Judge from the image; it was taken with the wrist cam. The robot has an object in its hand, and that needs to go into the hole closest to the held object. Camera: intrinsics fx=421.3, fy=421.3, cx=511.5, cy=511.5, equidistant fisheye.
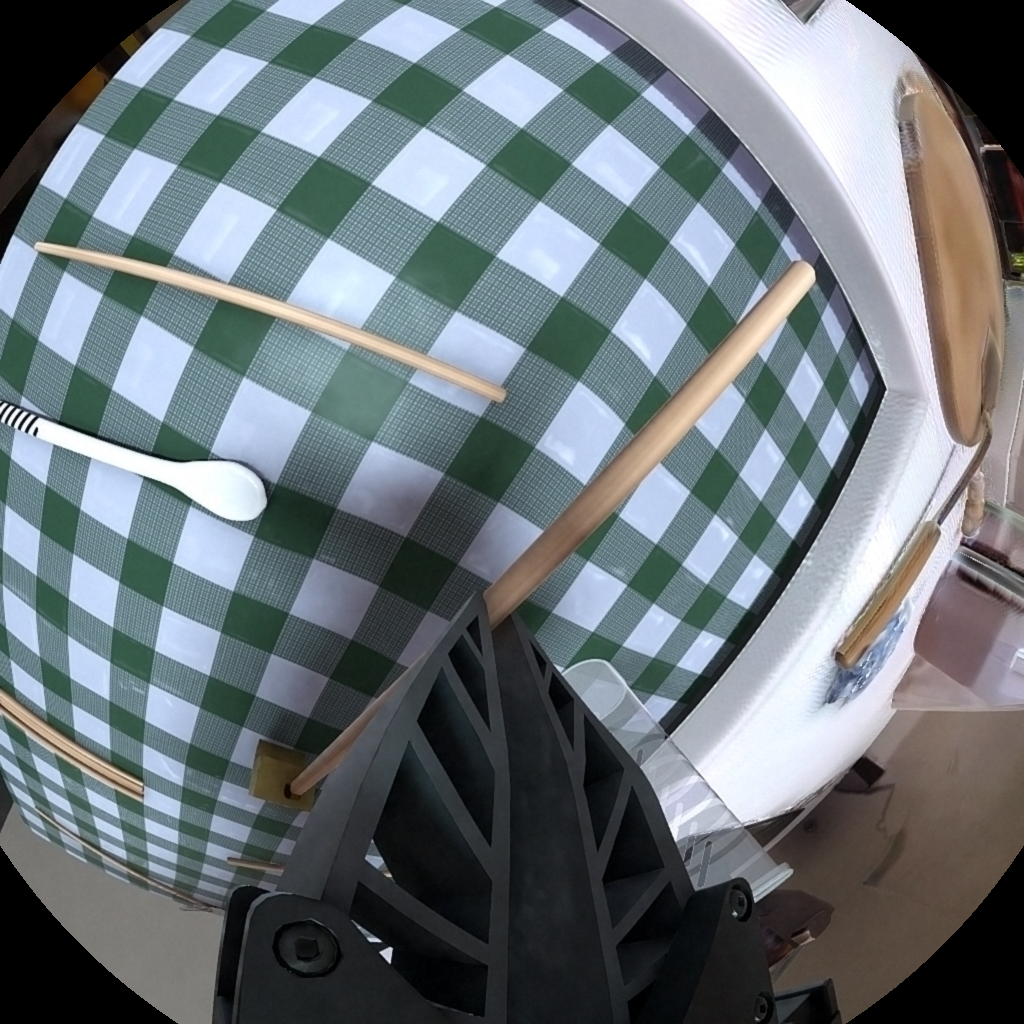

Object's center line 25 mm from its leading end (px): [308, 778]

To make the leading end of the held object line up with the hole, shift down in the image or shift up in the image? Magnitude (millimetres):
1.5 mm down

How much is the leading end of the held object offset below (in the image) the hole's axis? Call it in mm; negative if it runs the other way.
-1.5
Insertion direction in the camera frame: [-0.59, 0.56, 0.58]
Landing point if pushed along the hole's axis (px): [295, 788]
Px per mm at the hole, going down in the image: 1.9
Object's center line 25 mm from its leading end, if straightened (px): [305, 788]

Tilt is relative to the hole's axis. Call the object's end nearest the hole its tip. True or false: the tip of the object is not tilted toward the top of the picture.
True
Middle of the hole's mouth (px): [293, 791]

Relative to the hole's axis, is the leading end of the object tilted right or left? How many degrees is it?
1 degree left
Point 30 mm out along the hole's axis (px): [304, 791]
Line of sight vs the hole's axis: 9 degrees
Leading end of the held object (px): [296, 788]
